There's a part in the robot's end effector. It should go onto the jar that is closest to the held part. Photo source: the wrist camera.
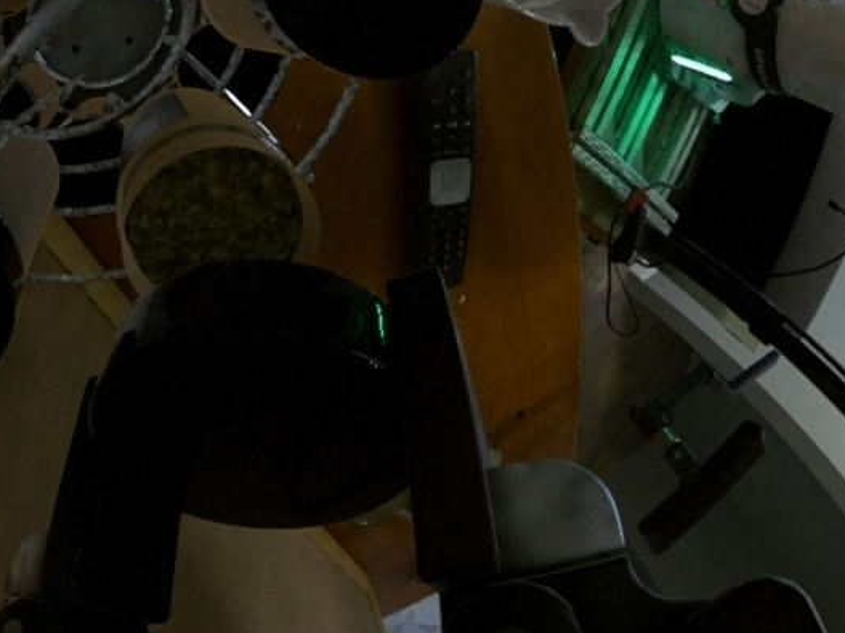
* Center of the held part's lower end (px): [264, 386]
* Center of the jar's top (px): [218, 229]
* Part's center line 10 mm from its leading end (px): [258, 443]
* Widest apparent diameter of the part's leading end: 309 px
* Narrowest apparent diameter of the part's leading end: 207 px
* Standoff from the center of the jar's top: 42.6 mm
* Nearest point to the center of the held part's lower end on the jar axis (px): [266, 349]
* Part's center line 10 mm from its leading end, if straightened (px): [281, 435]
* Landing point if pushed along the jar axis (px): [217, 258]

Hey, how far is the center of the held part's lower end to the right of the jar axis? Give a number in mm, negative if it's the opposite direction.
-2.1

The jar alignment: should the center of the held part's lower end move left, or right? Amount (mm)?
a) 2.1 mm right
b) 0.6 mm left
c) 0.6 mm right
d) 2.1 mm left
a

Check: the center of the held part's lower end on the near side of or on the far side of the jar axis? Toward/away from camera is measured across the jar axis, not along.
Far side

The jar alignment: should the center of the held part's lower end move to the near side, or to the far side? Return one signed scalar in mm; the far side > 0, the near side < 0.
-6.2

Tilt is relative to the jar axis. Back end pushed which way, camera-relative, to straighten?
Toward the camera.

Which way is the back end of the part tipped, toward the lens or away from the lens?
Away from the lens

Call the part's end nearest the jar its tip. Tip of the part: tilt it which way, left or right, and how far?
19° to the left

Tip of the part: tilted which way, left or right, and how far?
19° to the right
